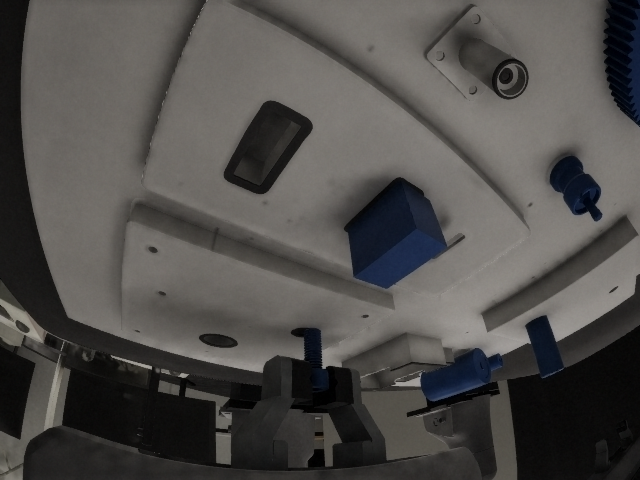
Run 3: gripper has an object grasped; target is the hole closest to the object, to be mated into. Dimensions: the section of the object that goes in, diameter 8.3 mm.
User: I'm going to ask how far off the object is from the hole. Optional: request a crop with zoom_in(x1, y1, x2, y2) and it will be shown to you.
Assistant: zoom_in(270, 290, 370, 390)
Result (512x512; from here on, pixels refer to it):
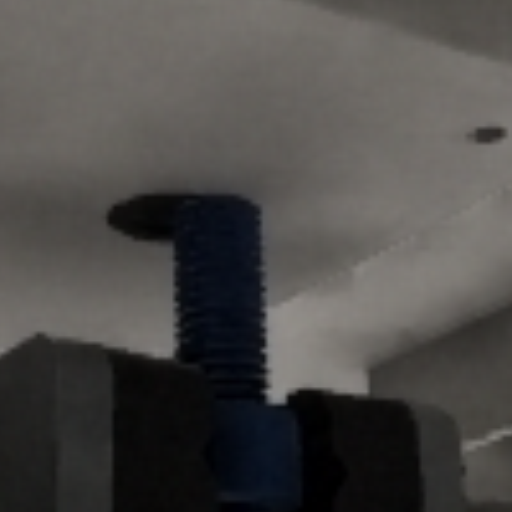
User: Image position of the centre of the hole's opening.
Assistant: [174, 219]
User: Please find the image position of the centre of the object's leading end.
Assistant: [216, 208]
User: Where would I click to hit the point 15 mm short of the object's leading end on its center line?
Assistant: [220, 360]
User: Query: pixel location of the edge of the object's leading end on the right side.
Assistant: [261, 207]
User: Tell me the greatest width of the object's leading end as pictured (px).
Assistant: 88
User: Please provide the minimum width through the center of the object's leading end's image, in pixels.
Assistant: 35
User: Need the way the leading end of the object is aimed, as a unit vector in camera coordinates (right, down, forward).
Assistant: [-0.04, -0.75, 0.66]
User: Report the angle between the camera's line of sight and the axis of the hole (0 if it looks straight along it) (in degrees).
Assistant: 68
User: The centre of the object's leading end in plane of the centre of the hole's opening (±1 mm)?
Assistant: yes
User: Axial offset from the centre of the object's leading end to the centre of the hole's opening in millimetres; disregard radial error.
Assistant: 0.7 mm
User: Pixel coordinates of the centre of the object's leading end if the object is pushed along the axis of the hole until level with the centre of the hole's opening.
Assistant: [216, 201]
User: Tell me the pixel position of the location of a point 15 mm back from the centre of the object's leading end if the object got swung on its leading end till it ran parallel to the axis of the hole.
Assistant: [221, 362]
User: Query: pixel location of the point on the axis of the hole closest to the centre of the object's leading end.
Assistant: [174, 226]
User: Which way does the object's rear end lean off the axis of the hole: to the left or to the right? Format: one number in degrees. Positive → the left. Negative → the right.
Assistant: 0
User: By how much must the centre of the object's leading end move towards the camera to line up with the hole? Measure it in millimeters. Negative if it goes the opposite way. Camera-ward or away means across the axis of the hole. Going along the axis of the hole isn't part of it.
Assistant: -4.3
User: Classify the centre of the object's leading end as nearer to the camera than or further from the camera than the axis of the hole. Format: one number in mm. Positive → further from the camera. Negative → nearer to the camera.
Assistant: -4.3
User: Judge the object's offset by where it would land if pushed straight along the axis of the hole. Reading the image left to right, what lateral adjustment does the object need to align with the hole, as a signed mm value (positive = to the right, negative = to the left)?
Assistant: -4.0 mm
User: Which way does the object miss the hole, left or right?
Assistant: right
